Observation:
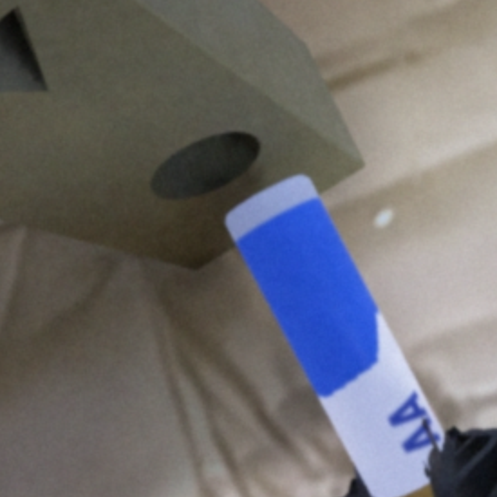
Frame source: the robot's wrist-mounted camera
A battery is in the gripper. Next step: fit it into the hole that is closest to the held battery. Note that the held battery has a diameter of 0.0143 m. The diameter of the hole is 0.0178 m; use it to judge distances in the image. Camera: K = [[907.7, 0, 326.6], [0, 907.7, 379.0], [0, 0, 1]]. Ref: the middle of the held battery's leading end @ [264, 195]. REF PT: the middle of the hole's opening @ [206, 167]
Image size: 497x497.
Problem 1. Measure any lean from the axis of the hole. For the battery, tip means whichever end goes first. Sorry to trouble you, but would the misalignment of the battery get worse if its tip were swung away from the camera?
No
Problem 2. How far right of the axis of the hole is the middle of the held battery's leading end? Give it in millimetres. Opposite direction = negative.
6.2
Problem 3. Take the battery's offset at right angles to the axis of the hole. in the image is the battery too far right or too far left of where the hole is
too far right
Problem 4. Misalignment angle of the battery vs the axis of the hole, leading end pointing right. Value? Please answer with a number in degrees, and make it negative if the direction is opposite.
-3
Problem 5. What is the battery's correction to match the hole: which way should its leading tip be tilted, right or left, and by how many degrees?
Right, 3 degrees
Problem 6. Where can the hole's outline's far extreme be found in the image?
[217, 188]
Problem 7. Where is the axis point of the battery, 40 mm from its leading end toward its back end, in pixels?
[388, 428]
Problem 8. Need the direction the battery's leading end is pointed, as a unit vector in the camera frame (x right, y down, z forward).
[-0.47, -0.88, -0.07]
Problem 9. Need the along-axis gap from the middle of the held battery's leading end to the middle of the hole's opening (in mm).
8.0 mm
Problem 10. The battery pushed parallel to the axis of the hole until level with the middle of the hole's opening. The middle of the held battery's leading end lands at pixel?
[242, 150]
